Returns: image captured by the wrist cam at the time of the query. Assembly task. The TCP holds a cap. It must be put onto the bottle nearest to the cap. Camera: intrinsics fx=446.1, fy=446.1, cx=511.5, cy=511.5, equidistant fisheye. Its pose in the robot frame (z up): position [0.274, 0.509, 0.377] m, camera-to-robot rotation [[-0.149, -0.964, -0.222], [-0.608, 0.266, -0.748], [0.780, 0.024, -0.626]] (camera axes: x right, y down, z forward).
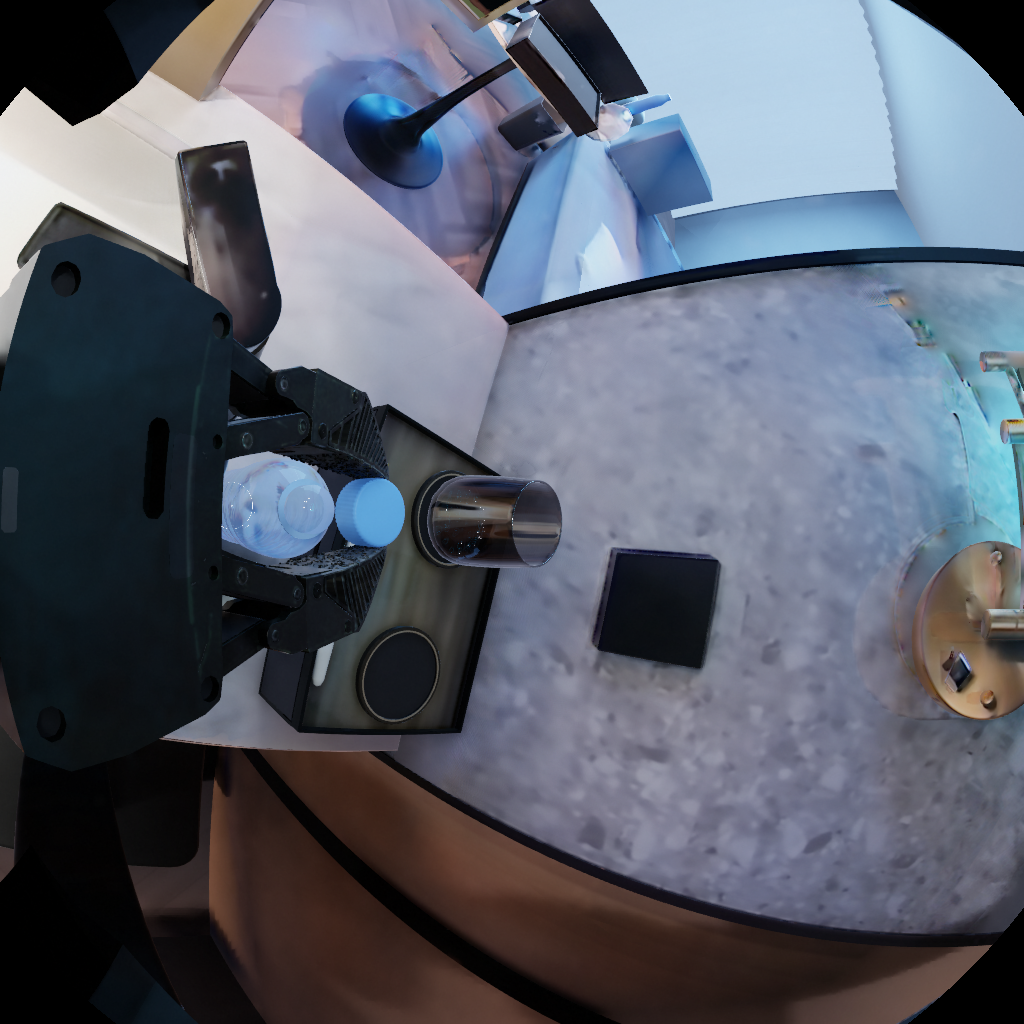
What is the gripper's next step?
Swing the cap's rear end 6° towards the camera, pivoting on its leading end. Shift the cap 6.9 mm towards the camera. Then slide it straight on.
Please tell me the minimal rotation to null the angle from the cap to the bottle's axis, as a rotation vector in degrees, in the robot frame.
[-6, 1, 0]
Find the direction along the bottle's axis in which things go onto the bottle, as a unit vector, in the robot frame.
[0.00, 0.00, -1.00]
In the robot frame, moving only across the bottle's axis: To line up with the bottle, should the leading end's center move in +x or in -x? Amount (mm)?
+x, 2.3 mm
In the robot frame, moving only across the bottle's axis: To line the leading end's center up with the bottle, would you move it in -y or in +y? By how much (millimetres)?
+y, 6.5 mm
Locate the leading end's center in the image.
(361, 512)
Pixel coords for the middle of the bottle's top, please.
(313, 509)
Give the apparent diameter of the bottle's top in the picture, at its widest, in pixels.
50 px
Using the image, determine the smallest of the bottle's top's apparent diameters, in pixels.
43 px
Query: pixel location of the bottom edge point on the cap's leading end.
(360, 545)
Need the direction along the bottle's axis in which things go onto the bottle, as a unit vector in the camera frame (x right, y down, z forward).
[-0.78, -0.02, 0.63]
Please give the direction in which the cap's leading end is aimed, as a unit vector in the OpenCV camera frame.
[-0.84, -0.01, 0.54]
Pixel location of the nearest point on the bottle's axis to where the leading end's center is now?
(348, 511)
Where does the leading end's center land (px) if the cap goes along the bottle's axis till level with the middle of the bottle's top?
(325, 510)
